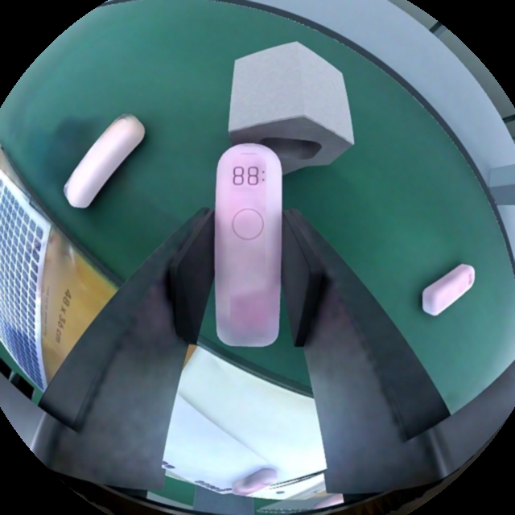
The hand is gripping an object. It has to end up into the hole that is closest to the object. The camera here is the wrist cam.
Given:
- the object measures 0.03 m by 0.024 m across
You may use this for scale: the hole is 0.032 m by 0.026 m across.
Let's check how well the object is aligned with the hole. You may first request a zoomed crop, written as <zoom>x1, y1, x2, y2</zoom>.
<zoom>90, 130, 360, 400</zoom>
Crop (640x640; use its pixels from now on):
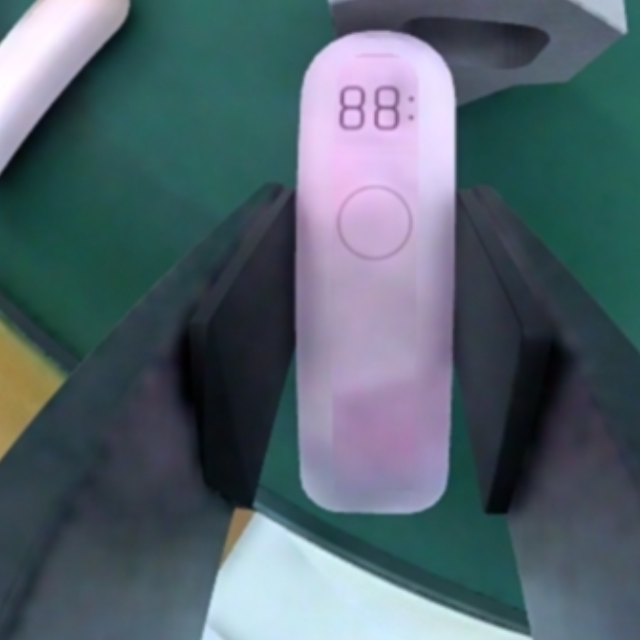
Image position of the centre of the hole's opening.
(470, 45)
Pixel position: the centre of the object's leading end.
(379, 45)
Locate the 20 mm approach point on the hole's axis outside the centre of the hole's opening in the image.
(471, 130)
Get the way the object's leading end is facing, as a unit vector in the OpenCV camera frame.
[0.01, -1.00, -0.07]
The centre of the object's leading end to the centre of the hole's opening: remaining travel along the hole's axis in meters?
0.0021 m
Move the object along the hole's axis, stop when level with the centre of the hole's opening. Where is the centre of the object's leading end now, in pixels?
(380, 36)
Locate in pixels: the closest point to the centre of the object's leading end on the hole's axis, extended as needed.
(470, 53)
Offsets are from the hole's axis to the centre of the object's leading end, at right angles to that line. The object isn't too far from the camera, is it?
No, it isn't.
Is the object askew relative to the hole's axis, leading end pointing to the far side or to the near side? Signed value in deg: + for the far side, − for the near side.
+2
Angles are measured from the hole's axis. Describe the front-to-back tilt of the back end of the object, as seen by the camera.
Leaning toward the camera
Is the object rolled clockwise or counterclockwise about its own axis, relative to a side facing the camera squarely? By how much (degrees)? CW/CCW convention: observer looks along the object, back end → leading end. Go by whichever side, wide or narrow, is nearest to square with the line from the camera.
1 degree counterclockwise
